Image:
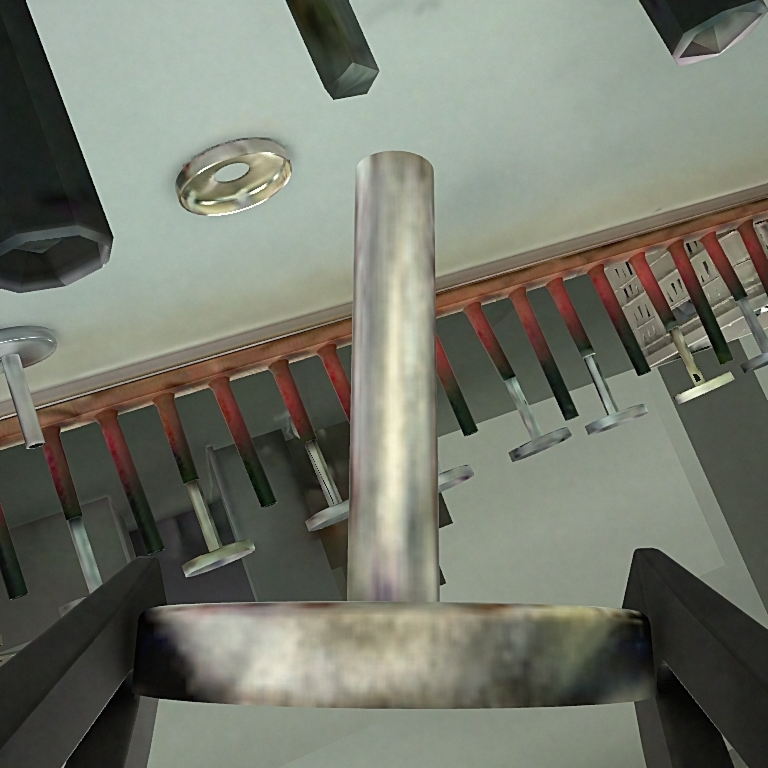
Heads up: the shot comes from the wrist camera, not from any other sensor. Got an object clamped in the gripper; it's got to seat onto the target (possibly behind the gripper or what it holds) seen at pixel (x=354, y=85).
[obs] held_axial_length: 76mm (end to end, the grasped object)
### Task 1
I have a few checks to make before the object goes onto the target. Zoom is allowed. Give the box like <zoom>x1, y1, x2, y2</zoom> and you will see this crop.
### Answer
<zoom>220, 10, 590, 380</zoom>
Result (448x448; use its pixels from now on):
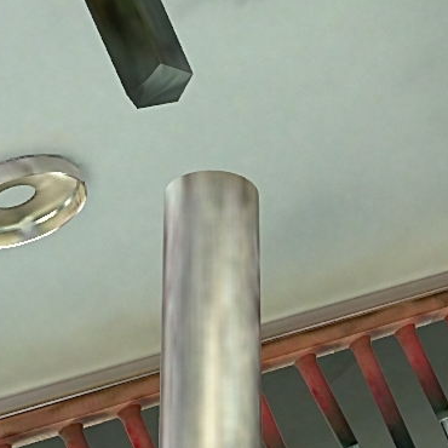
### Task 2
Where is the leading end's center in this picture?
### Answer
[211, 197]
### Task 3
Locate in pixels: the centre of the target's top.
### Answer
[162, 91]
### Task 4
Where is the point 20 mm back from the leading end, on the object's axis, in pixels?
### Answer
[210, 339]
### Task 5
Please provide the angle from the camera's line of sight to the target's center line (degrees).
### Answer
61
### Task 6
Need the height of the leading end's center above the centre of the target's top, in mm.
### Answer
12.7
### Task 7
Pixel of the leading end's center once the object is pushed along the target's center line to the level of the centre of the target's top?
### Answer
[177, 113]
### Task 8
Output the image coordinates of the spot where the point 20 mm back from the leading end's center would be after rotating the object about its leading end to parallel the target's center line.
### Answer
[267, 336]
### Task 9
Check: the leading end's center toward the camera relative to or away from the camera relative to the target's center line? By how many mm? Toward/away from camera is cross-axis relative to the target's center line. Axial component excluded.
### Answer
6.6 mm away
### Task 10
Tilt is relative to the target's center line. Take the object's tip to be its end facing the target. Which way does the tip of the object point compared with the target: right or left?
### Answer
Right
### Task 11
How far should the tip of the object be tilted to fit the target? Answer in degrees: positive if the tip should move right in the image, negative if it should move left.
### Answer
-19°
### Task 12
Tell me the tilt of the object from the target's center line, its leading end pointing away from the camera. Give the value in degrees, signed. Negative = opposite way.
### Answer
11
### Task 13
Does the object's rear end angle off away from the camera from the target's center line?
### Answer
No
